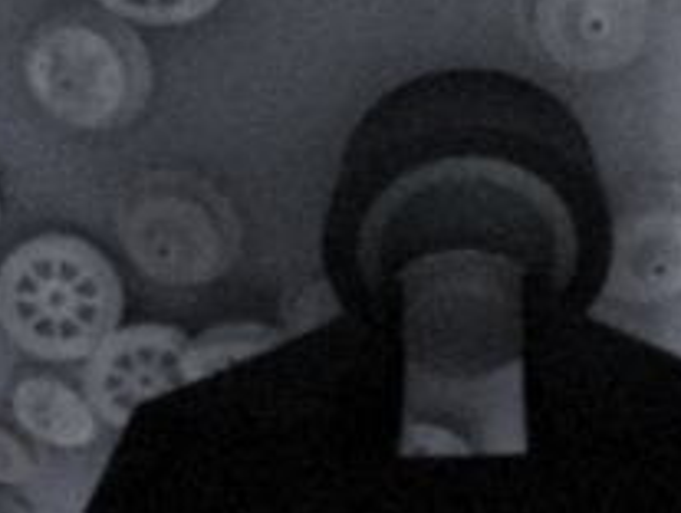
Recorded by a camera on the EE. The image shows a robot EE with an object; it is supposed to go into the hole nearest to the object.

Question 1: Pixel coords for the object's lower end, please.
(463, 308)
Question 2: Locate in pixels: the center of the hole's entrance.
(467, 254)
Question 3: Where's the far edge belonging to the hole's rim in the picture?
(465, 325)
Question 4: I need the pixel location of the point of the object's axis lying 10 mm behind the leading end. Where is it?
(462, 348)
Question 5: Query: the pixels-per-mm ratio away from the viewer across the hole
4.8
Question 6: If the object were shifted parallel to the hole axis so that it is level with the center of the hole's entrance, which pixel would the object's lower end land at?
(464, 286)
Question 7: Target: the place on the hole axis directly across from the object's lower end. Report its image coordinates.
(466, 275)
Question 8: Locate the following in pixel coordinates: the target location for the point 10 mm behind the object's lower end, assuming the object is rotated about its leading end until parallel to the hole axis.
(462, 342)
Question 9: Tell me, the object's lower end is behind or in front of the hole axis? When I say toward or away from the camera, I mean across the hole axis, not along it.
behind
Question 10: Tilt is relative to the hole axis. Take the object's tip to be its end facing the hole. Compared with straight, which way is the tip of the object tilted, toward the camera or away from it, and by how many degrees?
Toward the camera, 7.5°
